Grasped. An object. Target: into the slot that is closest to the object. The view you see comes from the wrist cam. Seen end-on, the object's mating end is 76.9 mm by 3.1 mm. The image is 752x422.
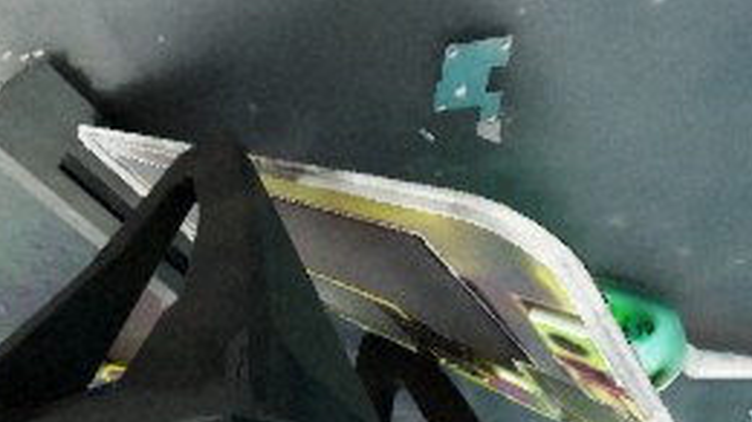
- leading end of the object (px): (144, 192)
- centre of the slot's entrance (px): (140, 227)
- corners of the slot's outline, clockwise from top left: (67, 150), (211, 277), (203, 293), (55, 166)
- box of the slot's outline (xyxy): [55, 150, 211, 293]
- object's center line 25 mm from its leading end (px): (175, 204)
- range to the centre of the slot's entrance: 22.5 cm
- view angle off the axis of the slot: 33 degrees
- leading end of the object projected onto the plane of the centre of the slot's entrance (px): (140, 192)
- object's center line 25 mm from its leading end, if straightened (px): (184, 191)
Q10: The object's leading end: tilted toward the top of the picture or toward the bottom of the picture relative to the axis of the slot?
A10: up
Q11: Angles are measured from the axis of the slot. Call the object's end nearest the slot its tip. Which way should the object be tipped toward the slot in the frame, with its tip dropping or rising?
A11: dropping
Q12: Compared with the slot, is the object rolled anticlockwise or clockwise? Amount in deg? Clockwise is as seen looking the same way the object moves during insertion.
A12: 1 degree anticlockwise
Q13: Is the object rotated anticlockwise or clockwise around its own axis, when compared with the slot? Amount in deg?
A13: 1 degree anticlockwise
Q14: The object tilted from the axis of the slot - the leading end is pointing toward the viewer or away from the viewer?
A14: away
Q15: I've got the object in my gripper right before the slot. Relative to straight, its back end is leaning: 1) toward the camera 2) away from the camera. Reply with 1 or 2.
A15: 1
